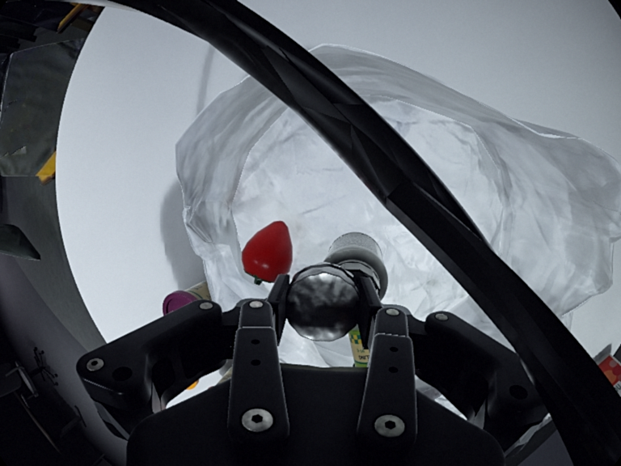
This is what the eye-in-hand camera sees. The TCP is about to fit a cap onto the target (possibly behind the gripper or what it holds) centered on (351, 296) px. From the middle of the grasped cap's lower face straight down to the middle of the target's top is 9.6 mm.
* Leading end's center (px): (323,297)
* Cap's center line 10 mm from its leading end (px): (322,305)
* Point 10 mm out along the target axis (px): (350,303)
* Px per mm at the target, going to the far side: 1.6
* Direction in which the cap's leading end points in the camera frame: [0.07, -0.16, 0.99]
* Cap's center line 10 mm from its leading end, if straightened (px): (320,305)
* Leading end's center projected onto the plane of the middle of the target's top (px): (325,290)
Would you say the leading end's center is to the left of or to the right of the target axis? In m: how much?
0.0149 m left
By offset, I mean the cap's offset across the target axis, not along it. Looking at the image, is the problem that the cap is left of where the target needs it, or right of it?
It's left of it.
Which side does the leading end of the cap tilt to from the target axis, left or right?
Left
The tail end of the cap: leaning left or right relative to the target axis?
Right
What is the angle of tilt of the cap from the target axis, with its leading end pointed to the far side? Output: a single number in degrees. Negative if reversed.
3
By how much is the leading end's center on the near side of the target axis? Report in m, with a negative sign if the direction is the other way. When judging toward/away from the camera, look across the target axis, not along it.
0.0001
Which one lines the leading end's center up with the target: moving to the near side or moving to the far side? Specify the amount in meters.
0.0001 m to the far side
